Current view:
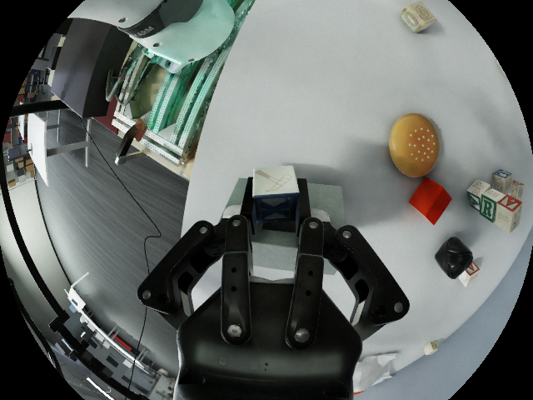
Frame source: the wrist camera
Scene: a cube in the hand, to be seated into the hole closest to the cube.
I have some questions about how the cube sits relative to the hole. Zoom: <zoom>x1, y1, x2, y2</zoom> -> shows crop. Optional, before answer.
<zoom>230, 160, 330, 260</zoom>
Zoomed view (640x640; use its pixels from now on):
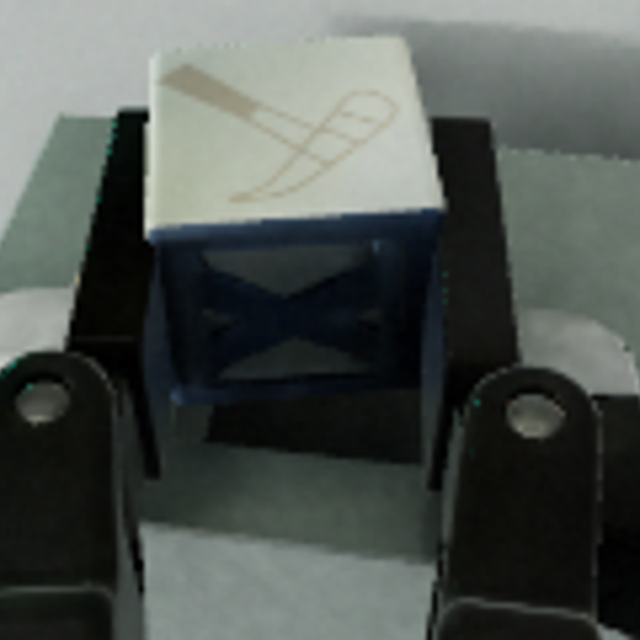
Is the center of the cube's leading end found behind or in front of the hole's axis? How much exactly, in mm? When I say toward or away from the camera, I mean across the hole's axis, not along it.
behind, 5 mm
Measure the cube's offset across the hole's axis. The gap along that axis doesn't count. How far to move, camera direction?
5 mm toward the camera.
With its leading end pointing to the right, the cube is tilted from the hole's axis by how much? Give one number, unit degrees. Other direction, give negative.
-1
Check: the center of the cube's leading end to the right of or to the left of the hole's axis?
left
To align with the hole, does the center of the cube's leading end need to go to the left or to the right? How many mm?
right, 4 mm
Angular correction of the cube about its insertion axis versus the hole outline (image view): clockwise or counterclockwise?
clockwise
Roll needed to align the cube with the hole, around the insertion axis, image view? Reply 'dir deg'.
cw 13
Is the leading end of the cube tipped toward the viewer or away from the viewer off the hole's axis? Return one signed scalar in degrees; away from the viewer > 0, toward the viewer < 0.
0
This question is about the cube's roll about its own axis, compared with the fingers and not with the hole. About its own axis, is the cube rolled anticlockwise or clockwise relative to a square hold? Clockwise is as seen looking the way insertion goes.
anticlockwise
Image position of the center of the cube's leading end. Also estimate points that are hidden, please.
(293,304)
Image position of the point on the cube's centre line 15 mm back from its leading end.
(291,216)
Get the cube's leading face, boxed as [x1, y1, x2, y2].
[173, 210, 430, 410]
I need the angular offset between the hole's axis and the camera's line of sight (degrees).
40 degrees
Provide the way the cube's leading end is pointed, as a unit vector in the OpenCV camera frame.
[0.05, 0.69, 0.72]
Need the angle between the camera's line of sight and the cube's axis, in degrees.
42 degrees
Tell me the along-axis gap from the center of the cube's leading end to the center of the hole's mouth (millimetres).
2 mm
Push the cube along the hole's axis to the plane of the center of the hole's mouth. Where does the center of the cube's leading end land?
(293,314)
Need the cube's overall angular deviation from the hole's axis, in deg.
1 degree
